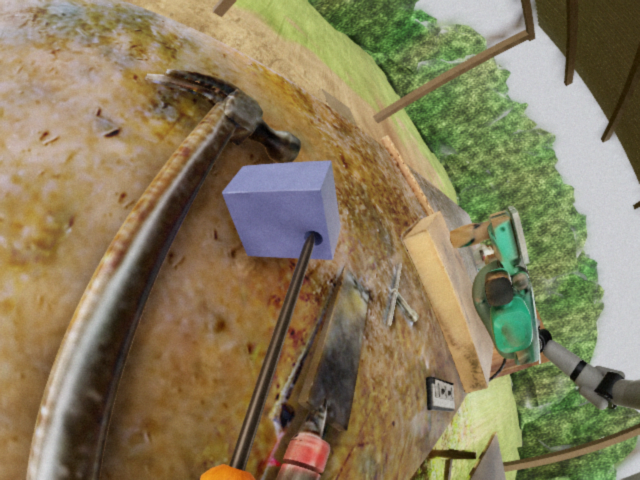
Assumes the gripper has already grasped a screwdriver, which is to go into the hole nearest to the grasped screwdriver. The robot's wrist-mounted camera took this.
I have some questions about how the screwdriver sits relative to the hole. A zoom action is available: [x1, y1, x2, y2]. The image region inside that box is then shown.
[270, 190, 370, 290]
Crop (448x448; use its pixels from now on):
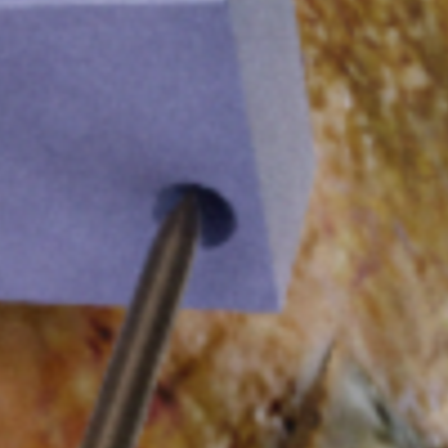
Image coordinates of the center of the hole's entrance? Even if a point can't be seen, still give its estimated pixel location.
(193, 216)
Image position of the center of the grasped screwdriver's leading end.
(192, 192)
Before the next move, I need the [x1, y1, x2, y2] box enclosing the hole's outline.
[150, 183, 236, 248]
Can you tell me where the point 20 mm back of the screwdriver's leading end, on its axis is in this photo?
(155, 304)
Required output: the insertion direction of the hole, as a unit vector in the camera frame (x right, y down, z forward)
[0.20, -0.67, 0.72]
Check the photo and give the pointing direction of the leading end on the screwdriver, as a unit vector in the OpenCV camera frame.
[0.20, -0.67, 0.72]
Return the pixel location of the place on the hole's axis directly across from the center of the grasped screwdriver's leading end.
(192, 220)
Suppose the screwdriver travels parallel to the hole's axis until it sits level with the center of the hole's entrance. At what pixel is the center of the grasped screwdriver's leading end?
(193, 188)
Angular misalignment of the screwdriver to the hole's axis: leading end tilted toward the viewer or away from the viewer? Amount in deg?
0°
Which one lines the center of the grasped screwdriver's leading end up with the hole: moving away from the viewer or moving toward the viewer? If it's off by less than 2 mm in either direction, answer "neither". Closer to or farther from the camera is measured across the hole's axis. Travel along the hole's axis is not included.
away
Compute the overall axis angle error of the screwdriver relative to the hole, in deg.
0
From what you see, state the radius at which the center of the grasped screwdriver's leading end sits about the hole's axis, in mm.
5
